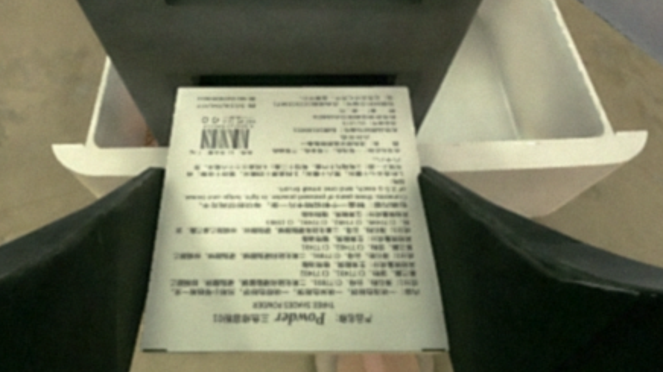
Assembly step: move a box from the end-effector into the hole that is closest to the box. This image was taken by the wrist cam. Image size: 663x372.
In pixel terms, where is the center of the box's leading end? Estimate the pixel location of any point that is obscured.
(292, 97)
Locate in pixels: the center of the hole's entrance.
(293, 86)
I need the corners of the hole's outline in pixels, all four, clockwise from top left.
(190, 75), (397, 74), (390, 96), (197, 97)
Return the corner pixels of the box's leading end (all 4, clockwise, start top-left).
(177, 87), (408, 86), (399, 107), (186, 108)
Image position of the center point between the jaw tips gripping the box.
(293, 159)
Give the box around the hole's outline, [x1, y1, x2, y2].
[190, 74, 397, 97]
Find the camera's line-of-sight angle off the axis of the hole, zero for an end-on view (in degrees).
57
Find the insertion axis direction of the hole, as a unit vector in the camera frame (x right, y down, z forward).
[0.00, -0.84, 0.55]
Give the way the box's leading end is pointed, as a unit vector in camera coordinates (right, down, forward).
[0.00, -0.85, 0.53]
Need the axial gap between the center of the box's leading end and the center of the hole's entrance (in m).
0.0143
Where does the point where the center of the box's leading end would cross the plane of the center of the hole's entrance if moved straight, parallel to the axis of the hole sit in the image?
(292, 64)
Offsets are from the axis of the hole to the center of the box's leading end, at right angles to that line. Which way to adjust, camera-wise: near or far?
Far.
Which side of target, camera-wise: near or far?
Near.
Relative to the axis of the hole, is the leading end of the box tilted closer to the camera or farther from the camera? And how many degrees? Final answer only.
1° closer
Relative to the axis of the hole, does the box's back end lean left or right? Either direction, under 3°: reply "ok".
ok
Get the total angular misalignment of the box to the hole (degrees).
1
